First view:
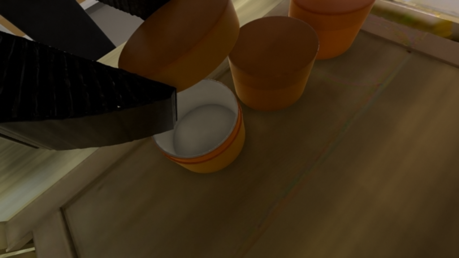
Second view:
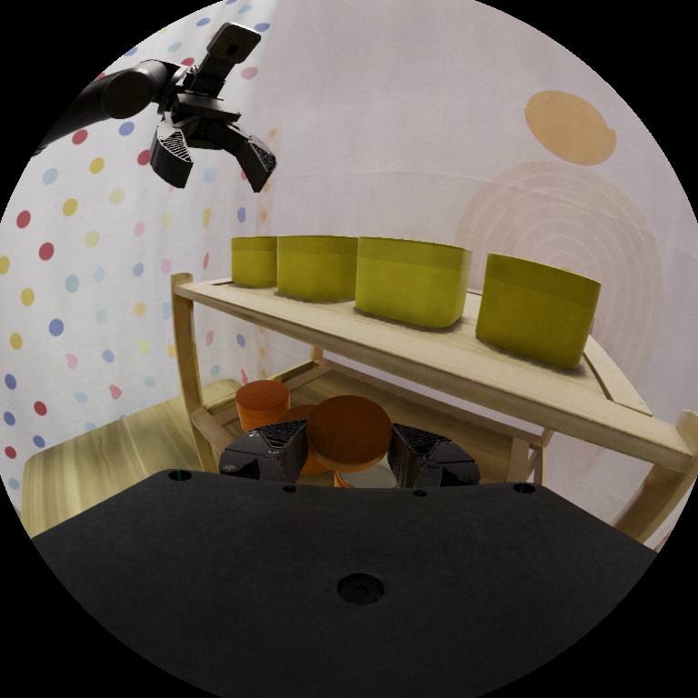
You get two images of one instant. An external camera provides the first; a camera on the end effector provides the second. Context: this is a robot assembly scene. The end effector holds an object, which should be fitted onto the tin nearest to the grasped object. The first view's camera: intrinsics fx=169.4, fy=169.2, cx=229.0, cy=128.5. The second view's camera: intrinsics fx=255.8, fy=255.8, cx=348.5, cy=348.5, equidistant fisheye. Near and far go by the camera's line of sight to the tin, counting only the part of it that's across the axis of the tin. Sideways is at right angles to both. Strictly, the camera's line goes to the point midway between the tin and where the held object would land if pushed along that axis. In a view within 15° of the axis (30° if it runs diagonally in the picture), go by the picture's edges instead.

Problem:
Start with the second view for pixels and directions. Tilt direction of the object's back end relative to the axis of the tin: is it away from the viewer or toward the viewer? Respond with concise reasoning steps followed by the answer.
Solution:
If it were straight, the object would be seen about 48° from end-on
It's seen about 33° from end-on
Its back end leans 48 - 33 = 15° toward the viewer, so its bottom points away from the viewer
=> toward
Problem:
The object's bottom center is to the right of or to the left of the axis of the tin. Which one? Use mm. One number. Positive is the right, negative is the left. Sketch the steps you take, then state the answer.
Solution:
Bottom at [348, 436], tin at [372, 464]
Gap along the axis ≈ 25.6 mm
Pushed straight on, it lands at [346, 462]
Its miss has a component of 25.8 px to the left
Scale that way ≈ 1.45 px/mm
Offset = 25.8 / 1.45 = 17.8 mm
=> -17.8
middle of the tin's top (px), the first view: [192, 113]
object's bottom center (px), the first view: [184, 49]
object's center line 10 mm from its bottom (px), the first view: [169, 28]
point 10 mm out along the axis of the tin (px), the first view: [185, 103]
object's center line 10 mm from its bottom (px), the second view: [349, 427]
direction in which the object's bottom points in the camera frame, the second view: [-0.03, 0.79, 0.61]
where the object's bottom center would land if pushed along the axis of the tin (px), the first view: [202, 87]
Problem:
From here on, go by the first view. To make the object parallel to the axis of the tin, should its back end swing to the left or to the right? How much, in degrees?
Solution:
right, 11°
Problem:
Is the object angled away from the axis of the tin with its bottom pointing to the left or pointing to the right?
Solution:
right
